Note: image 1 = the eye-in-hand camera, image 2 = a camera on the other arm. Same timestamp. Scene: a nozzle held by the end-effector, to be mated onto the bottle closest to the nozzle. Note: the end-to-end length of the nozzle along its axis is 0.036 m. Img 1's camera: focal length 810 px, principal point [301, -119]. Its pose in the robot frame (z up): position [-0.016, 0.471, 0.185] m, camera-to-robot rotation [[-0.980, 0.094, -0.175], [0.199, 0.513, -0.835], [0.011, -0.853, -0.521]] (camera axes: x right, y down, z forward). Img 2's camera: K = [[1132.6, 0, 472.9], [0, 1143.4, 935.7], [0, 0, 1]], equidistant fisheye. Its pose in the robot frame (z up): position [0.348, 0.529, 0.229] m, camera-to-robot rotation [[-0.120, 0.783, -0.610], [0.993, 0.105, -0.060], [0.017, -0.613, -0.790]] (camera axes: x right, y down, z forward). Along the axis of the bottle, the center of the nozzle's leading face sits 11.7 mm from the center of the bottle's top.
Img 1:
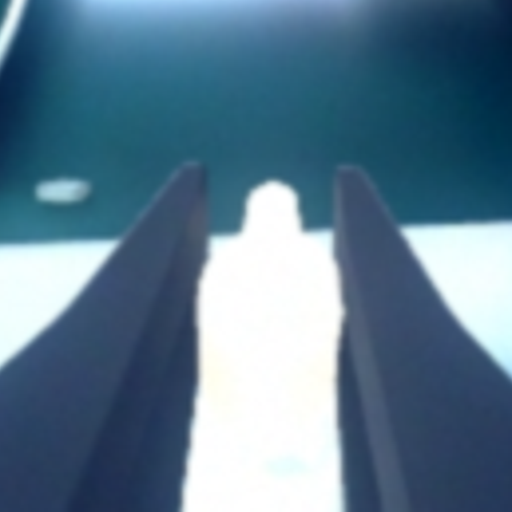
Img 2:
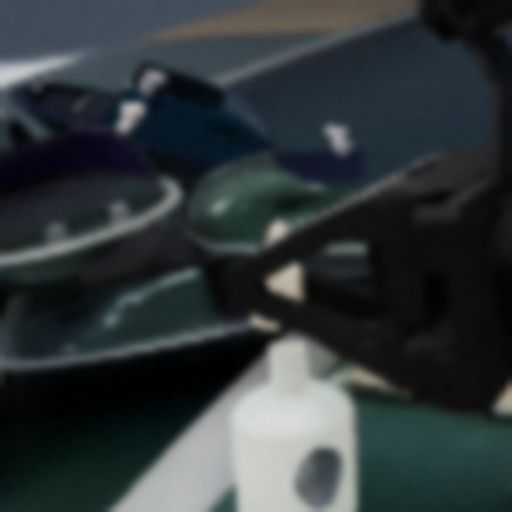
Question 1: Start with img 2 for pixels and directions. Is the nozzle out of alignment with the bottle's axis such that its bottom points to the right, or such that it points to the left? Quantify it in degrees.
Left, 2°
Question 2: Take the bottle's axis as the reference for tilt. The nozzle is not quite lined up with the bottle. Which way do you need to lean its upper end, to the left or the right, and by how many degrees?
To the left, 2°
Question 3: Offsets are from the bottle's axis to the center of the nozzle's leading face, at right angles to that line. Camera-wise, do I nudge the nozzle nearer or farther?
farther
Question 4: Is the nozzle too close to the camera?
Yes.
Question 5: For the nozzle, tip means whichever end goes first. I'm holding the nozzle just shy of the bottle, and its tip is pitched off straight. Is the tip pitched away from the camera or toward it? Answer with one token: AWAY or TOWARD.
AWAY
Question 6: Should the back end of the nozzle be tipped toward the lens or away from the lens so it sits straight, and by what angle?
Away from the lens, 2°
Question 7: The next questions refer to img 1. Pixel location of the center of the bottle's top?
[285, 434]
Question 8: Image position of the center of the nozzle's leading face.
[269, 369]
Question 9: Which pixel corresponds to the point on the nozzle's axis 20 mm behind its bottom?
[266, 281]
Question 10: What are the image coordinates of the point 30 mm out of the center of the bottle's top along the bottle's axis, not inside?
[285, 299]
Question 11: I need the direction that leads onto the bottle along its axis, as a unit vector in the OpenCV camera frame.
[-0.01, 0.85, 0.52]
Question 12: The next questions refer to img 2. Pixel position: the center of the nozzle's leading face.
[277, 319]
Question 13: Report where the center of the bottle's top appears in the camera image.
[287, 347]
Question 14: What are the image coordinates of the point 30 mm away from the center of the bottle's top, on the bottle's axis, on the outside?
[281, 270]
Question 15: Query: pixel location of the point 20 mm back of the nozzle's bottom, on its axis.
[275, 267]
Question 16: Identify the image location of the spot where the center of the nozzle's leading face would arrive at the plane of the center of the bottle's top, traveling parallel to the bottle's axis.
[279, 349]
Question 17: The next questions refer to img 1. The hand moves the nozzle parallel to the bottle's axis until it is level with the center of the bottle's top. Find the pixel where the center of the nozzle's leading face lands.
[270, 416]
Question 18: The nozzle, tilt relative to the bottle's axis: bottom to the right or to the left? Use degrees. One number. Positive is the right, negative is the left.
0
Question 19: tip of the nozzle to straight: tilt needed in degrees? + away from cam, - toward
-3°
